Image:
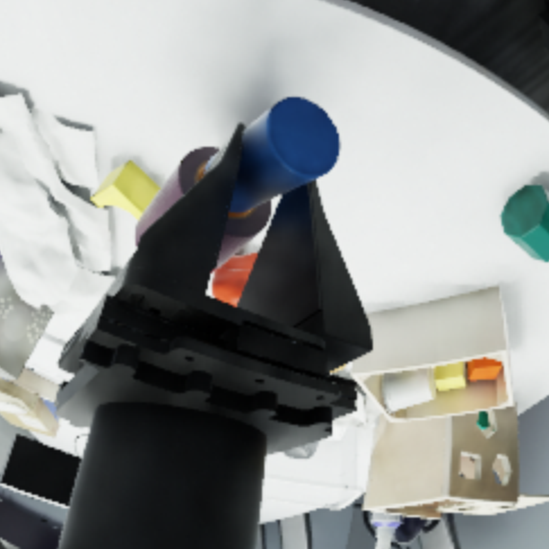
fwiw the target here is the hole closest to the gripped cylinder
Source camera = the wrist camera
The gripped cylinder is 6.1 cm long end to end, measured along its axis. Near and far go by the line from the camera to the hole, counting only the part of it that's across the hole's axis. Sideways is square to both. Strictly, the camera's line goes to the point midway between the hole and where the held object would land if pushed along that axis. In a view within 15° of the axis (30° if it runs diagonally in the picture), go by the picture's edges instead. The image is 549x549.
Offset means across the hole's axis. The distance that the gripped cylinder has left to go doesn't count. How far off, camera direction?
2.6 mm too close to the camera.

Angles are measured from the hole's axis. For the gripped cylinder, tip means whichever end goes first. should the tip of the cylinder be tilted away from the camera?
no
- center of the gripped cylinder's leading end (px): (233,181)
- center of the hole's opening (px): (227,189)
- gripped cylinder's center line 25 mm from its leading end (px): (259,166)
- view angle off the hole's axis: 47°
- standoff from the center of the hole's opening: 8.3 mm
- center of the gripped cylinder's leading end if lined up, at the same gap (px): (236,179)
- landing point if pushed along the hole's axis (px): (224,191)
